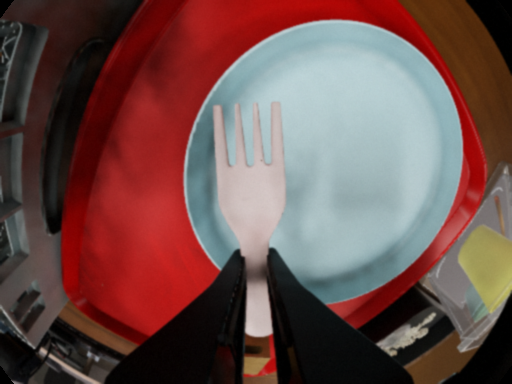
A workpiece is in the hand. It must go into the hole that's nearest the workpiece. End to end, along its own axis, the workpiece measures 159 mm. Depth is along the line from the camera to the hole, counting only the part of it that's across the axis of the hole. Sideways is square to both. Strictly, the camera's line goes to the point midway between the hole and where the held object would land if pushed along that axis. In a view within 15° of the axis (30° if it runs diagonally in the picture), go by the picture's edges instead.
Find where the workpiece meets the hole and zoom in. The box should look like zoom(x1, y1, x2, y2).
zoom(210, 270, 320, 380)
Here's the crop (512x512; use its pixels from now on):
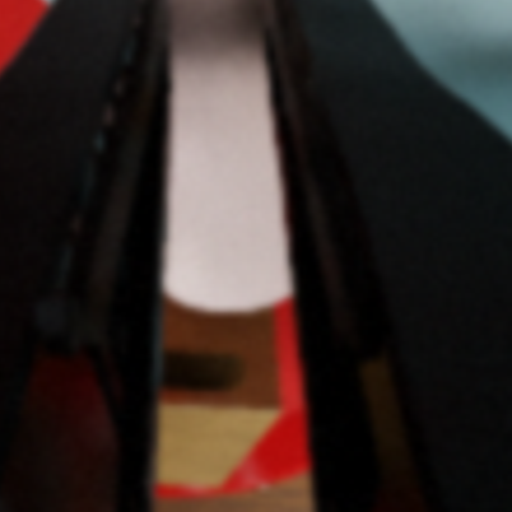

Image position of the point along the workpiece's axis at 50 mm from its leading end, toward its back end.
(224, 162)

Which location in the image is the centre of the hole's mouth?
(177, 370)

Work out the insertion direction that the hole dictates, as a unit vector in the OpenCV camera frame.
[-0.21, 0.89, 0.40]

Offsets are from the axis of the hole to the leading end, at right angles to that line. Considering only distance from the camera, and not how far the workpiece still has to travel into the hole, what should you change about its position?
Move it closer to the camera

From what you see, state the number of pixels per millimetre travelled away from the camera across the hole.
4.6

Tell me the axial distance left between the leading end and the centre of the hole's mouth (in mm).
23.1 mm

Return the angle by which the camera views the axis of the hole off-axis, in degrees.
26°

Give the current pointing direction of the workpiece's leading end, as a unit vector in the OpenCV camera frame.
[0.04, 0.87, 0.49]

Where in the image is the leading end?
(233, 303)

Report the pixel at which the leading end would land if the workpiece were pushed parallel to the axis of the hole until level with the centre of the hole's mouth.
(204, 356)

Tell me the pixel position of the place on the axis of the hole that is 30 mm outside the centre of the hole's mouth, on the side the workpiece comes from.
(212, 301)

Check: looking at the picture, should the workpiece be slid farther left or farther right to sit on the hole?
Farther left

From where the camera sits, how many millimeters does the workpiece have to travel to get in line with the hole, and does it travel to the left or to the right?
3.3 mm, to the left

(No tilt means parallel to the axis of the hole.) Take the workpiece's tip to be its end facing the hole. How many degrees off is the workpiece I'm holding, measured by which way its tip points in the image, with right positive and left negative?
11°

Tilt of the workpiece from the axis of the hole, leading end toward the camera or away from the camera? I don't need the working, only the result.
away
